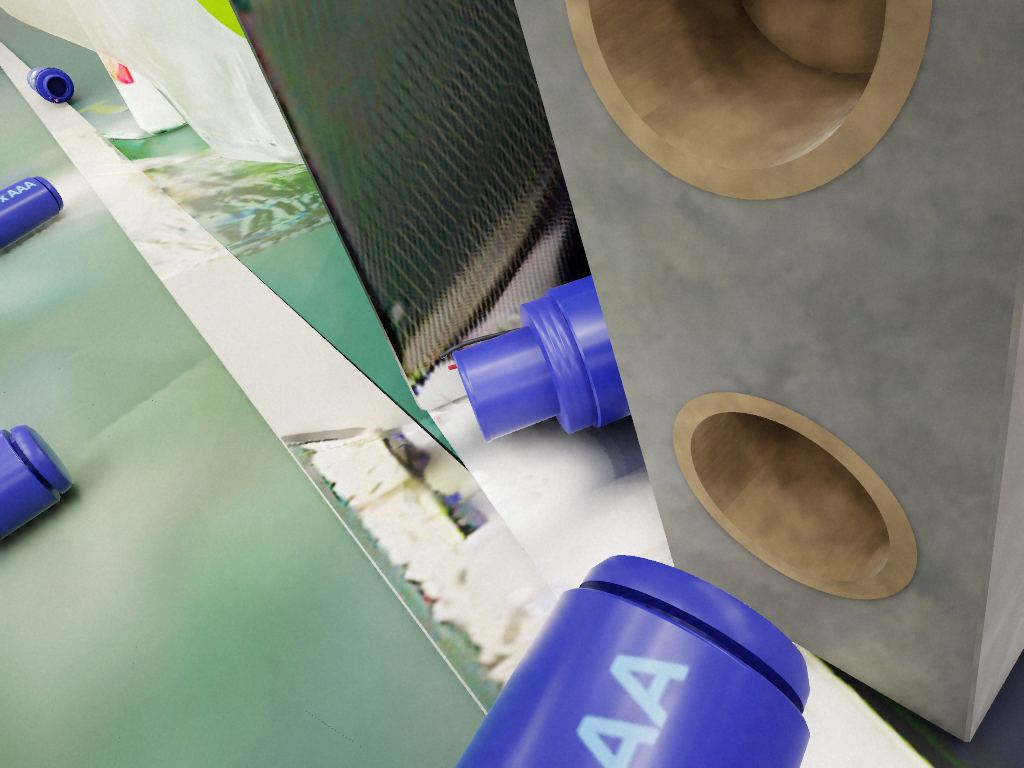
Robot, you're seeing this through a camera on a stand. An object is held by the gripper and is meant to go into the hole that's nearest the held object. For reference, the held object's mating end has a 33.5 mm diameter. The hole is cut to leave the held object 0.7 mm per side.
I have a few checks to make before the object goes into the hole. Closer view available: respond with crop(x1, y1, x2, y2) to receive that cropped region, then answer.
crop(414, 158, 1024, 768)
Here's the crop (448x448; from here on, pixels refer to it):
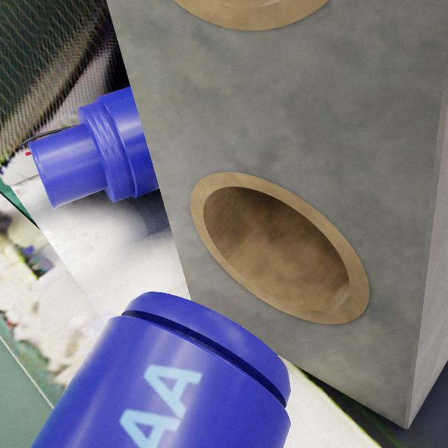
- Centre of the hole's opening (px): (269, 250)
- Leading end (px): (210, 333)
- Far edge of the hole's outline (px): (245, 278)
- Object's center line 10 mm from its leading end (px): (185, 386)
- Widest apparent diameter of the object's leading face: 173 px
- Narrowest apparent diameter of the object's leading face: 49 px
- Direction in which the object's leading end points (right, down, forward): [0.52, -0.74, 0.42]
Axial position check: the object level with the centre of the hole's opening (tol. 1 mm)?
No
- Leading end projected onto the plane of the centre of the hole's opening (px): (303, 223)
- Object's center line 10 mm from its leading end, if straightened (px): (174, 376)
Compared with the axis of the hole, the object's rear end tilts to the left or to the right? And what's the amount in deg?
Right, 13 deg
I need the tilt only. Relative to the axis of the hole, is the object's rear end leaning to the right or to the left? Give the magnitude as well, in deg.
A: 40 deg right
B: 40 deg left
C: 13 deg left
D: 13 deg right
D
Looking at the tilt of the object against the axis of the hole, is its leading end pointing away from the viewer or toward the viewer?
Toward
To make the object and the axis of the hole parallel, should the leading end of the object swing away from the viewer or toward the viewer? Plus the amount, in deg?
Away, 4 deg
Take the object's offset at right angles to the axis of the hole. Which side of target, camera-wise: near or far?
Near.
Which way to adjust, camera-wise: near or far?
Far.
